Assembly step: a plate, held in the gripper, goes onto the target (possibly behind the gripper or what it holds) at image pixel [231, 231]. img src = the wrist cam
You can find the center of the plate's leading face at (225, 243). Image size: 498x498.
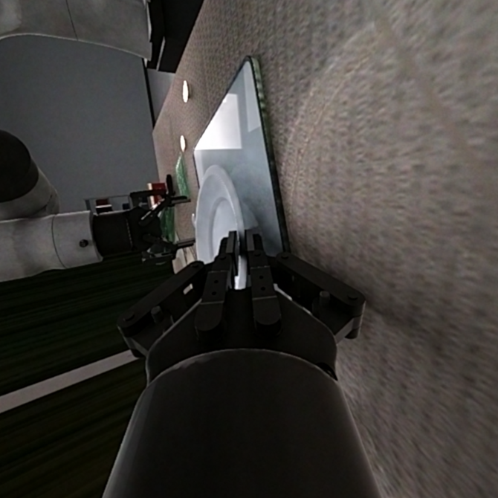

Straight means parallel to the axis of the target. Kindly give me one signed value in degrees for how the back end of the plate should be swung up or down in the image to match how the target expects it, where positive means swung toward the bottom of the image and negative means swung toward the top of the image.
+7°
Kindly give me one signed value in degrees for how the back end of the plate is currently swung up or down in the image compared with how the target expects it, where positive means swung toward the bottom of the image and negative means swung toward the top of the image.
-7°
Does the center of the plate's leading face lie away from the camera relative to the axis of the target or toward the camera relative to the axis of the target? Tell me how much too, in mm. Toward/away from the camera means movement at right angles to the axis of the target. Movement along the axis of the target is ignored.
Hard to tell from this view: probably between 12.0 mm toward and 3.0 mm away. A closer look or another angle would help.
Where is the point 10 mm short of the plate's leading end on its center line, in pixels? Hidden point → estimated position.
(217, 244)
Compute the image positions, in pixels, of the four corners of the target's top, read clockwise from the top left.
(250, 53), (310, 395), (223, 315), (193, 151)
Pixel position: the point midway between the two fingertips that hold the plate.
(241, 243)
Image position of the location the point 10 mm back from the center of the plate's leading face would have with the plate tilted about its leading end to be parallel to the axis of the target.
(217, 245)
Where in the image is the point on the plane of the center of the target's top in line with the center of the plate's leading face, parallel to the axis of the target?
(235, 241)
